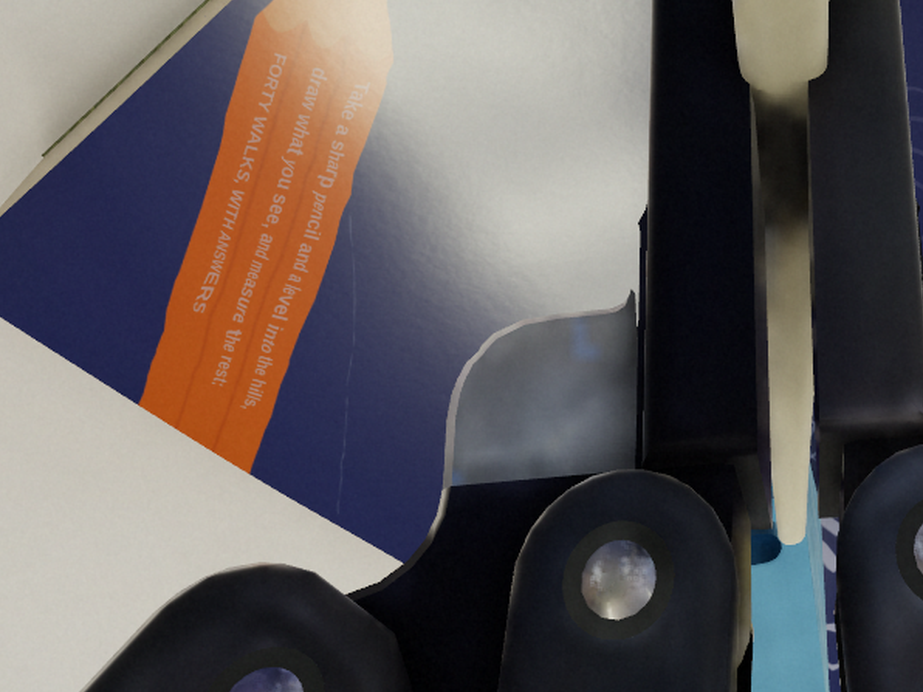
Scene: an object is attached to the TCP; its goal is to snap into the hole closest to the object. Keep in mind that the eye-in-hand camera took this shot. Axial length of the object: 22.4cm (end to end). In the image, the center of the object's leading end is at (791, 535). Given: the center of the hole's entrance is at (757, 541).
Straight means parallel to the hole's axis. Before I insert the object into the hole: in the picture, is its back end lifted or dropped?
Lifted
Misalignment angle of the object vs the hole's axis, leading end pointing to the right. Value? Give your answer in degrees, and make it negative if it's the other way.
0
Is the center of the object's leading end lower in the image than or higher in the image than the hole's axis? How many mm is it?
Lower, 3.9 mm
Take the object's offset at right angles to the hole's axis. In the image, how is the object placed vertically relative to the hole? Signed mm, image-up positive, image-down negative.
-3.9 mm
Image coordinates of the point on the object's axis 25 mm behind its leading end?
(790, 495)
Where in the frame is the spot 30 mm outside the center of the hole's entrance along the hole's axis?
(750, 505)
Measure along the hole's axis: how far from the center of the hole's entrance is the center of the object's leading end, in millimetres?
Can't tell exactly when looking along the axis: about 8 to 34 mm. A side view would settle it.
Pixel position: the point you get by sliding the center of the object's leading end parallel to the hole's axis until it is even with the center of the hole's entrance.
(793, 564)
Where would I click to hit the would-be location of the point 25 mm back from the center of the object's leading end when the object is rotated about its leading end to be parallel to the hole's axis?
(789, 500)
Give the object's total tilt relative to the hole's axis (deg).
2°
